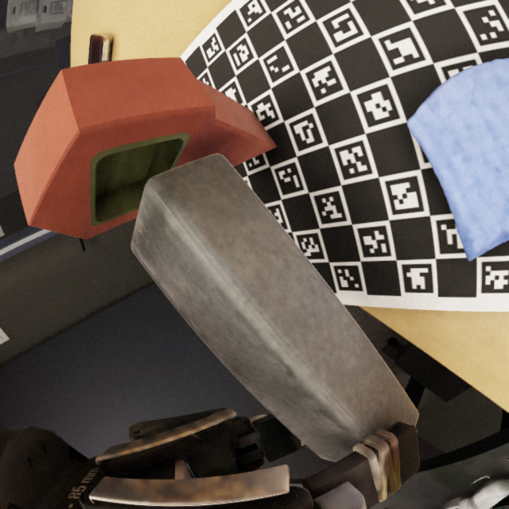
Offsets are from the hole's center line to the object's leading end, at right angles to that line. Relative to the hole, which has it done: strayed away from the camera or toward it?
toward
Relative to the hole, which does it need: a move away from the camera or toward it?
away
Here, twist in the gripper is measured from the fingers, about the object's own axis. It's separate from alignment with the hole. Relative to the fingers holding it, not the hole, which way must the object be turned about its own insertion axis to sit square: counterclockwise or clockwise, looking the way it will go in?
Counterclockwise
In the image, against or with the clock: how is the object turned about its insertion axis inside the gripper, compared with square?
with the clock
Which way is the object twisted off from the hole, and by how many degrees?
Clockwise, 2°
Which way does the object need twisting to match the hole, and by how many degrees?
Counterclockwise, 2°
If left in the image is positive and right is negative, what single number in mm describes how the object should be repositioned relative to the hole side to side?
+8 mm
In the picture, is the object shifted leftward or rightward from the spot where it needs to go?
It's shifted rightward.
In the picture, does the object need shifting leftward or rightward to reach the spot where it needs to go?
It needs shifting leftward.
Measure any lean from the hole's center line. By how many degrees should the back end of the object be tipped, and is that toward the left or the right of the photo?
8°, toward the left.
